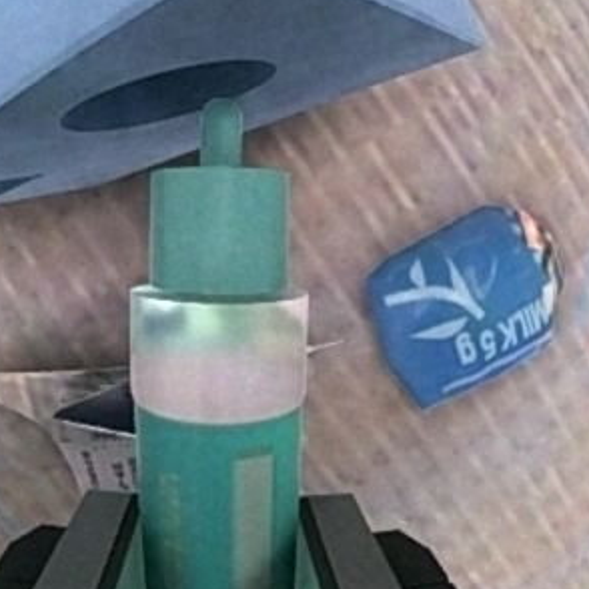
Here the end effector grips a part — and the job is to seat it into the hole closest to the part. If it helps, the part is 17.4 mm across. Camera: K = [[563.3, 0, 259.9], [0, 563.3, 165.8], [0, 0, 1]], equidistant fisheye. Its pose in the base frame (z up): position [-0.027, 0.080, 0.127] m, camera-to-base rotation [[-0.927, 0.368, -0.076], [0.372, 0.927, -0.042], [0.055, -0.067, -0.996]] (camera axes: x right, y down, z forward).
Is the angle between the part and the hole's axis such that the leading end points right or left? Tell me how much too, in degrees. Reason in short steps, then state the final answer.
Leading end at (222, 97)
50 mm back along its center line: (220, 558)
If it were straight, that would be at (343, 533)
The difference has a component of 124.1 px left
At about 9.01 px/mm, that's 124.1 / 9.01 = 13.8 mm
Its back end leans asin(13.8 / 50) = 16° that way, so its leading end points right
Answer: right, 16°

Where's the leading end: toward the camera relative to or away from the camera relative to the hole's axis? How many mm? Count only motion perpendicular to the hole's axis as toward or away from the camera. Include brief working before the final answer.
Leading end at (222, 97), hole at (168, 99)
Gap along the axis ≈ 1.1 mm
Pushed straight in, it lands at (219, 86)
Its miss has a component of 0.9 px away from the camera
Scale that way ≈ 2.04 px/mm
Offset = 0.9 / 2.04 = 0.4 mm
Answer: away, 0.4 mm

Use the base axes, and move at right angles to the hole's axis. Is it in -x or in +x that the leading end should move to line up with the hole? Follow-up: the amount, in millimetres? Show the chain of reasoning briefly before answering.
Move right ≈ -5.2 mm, along [-0.99, 0.11, -0.01]
Move away from the camera ≈ -0.4 mm, along [0.01, 0.00, -1.00]
x: -5.2 × -0.99 + -0.4 × 0.01 = 5.1 mm
Answer: +x, 5.1 mm

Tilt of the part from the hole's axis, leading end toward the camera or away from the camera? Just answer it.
away

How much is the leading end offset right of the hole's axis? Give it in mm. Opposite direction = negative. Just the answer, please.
5.2

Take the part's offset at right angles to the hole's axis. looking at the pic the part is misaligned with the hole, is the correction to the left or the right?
to the left

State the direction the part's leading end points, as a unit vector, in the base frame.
[-0.38, -0.92, -0.03]

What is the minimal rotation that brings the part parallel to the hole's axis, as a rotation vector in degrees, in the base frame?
[-2, 0, 16]

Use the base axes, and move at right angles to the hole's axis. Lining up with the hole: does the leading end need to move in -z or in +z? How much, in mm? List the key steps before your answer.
Move right ≈ -5.2 mm, along [-0.99, 0.11, -0.01]
Move away from the camera ≈ -0.4 mm, along [0.01, 0.00, -1.00]
z: -5.2 × -0.01 + -0.4 × -1.0 = 0.5 mm
Answer: +z, 0.5 mm

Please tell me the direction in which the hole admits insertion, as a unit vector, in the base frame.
[-0.11, -0.99, 0.00]

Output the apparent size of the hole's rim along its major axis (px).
222 px

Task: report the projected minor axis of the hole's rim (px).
47 px

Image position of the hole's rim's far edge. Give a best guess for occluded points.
(177, 116)

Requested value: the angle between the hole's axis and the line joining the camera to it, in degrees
78°

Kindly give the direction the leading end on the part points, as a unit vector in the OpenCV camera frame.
[0.01, -0.99, 0.10]

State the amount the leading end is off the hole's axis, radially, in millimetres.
5.2 mm
